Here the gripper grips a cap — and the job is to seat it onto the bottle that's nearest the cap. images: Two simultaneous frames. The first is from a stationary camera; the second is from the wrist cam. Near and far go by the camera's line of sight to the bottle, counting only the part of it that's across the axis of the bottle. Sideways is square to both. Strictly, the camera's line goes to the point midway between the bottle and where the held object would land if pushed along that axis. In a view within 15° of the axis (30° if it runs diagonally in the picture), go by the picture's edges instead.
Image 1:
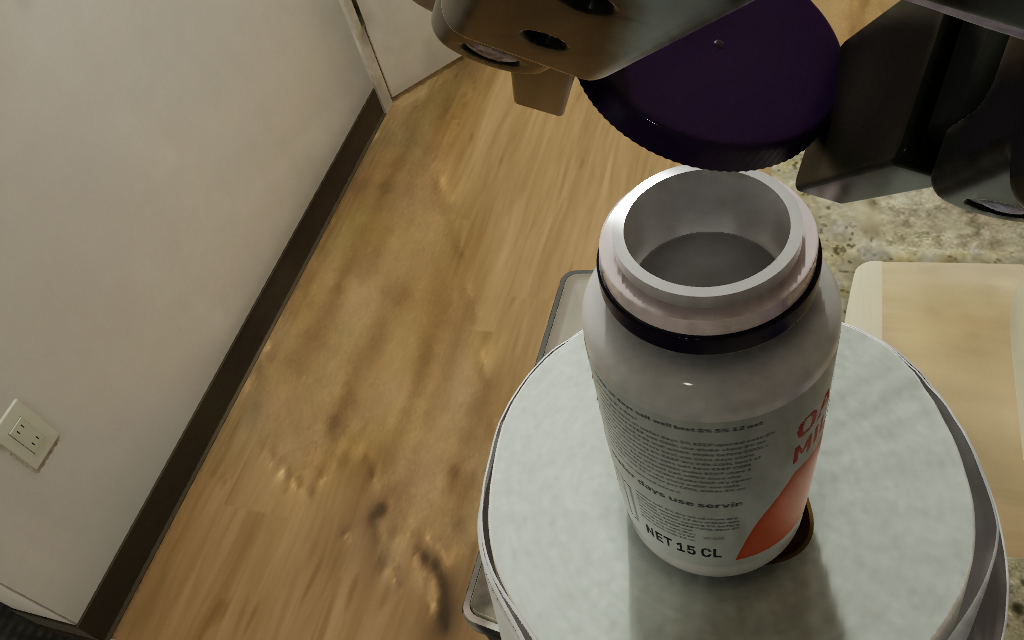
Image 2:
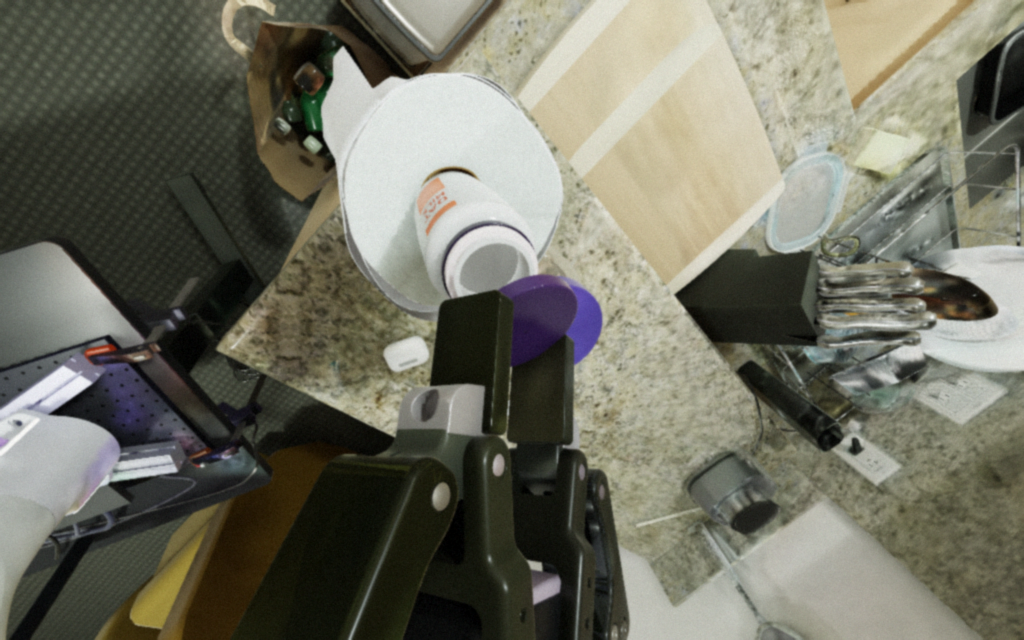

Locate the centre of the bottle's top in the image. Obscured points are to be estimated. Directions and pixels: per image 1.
(705, 223)
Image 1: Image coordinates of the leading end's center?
(702, 64)
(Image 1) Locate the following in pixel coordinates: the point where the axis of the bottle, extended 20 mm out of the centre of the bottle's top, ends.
(702, 133)
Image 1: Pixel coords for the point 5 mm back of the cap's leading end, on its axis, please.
(714, 37)
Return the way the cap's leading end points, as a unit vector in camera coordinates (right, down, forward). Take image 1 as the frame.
[-0.14, 0.46, 0.88]
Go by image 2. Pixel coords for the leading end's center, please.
(519, 319)
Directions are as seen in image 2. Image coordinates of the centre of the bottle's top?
(495, 278)
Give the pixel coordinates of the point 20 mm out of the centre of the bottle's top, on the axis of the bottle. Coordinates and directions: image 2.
(509, 301)
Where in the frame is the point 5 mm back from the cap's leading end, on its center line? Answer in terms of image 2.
(526, 330)
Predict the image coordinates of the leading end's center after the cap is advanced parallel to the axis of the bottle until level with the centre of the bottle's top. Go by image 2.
(495, 278)
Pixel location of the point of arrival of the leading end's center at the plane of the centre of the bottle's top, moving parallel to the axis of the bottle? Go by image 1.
(705, 224)
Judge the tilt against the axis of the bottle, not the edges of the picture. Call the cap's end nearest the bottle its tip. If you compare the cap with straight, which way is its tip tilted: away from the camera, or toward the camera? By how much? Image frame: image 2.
Toward the camera, 22 degrees
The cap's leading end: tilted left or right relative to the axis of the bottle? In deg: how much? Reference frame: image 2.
1° left
